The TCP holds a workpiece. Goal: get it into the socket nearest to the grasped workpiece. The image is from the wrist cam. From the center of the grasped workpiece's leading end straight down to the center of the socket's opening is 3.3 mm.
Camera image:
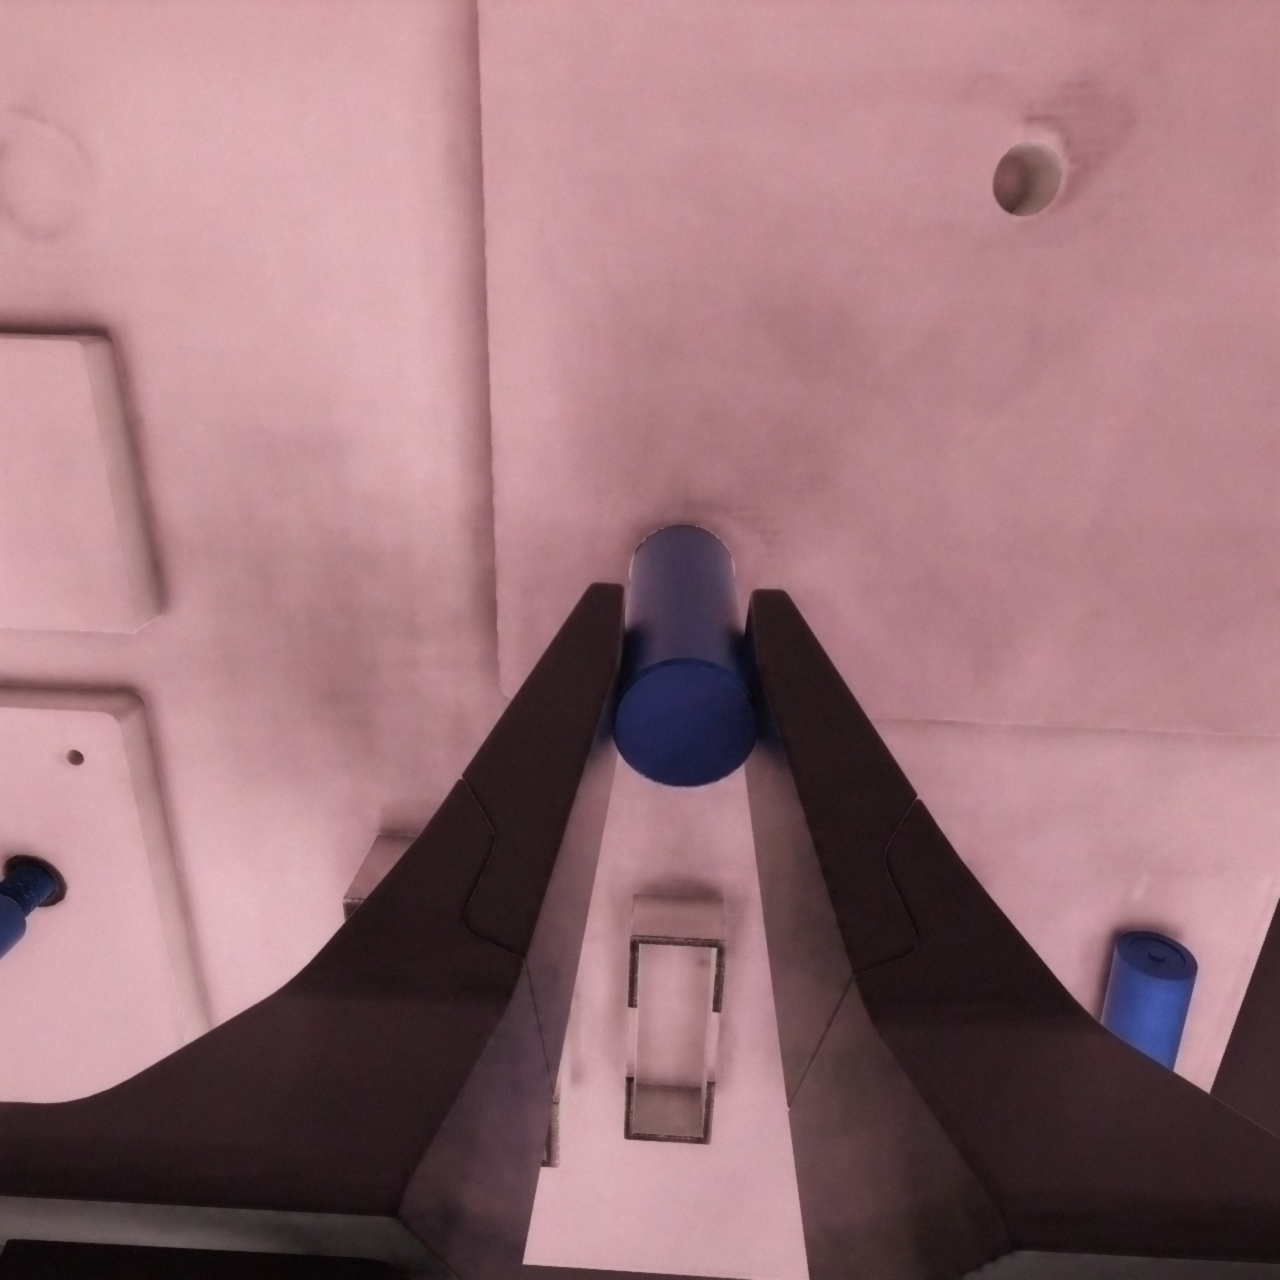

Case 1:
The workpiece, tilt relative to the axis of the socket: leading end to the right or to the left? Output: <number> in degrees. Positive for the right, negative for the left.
-1
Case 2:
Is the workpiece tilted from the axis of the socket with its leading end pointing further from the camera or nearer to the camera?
nearer
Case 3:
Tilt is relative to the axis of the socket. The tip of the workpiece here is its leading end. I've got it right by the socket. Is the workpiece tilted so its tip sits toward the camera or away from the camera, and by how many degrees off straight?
Tip toward the camera, 2°
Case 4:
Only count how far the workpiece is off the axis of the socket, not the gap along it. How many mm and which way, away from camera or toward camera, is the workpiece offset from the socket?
2 mm toward the camera.
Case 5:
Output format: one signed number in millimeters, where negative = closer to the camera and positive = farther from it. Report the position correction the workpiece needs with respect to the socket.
2
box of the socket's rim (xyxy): [629, 525, 735, 626]
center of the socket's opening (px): (682, 577)
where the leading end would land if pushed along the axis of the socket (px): (682, 566)
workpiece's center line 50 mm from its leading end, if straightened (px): (680, 715)
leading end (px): (682, 572)
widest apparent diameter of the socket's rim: 106 px
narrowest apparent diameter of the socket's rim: 101 px
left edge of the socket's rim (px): (628, 576)
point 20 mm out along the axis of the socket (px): (681, 620)
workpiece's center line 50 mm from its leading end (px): (684, 726)
